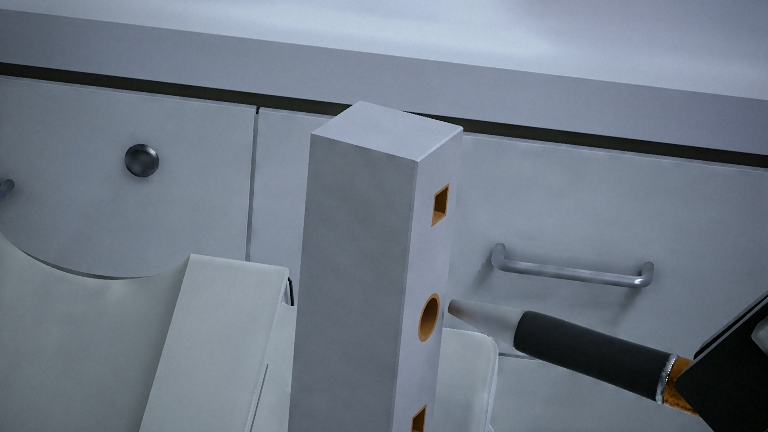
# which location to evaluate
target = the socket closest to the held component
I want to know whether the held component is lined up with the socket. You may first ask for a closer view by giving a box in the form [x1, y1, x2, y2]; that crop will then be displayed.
[400, 240, 590, 430]
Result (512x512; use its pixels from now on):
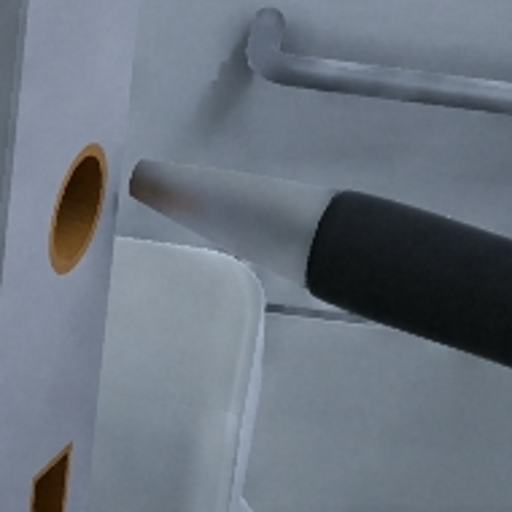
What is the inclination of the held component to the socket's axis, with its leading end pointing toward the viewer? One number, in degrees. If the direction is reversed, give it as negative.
+4
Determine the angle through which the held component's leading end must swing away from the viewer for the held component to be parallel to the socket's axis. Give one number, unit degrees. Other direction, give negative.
+4
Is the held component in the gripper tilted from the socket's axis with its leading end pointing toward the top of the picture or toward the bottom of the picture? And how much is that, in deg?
3 degrees up
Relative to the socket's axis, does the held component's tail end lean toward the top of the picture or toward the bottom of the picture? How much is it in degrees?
3 degrees down
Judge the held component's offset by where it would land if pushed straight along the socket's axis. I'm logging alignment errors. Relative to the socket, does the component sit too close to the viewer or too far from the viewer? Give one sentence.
It sits too far from the viewer.
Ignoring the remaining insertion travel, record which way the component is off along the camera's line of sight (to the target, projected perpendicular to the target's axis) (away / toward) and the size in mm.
Away, 8 mm
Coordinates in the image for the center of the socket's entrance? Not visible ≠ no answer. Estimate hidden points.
(78, 208)
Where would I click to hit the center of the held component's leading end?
(136, 177)
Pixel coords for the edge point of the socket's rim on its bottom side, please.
(62, 262)
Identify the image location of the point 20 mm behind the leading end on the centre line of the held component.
(345, 247)
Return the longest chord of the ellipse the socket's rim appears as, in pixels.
111
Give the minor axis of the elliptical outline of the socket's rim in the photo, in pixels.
38
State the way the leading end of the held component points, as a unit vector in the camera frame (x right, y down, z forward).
[-0.90, -0.30, 0.31]
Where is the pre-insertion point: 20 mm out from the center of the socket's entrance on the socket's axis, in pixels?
(288, 268)
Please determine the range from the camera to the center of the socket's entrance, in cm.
60.0 cm
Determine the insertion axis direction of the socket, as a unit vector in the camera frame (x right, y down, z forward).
[-0.90, -0.24, 0.37]
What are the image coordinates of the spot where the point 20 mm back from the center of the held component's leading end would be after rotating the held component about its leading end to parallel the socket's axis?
(344, 236)
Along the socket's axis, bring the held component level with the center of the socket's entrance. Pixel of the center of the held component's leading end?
(121, 173)
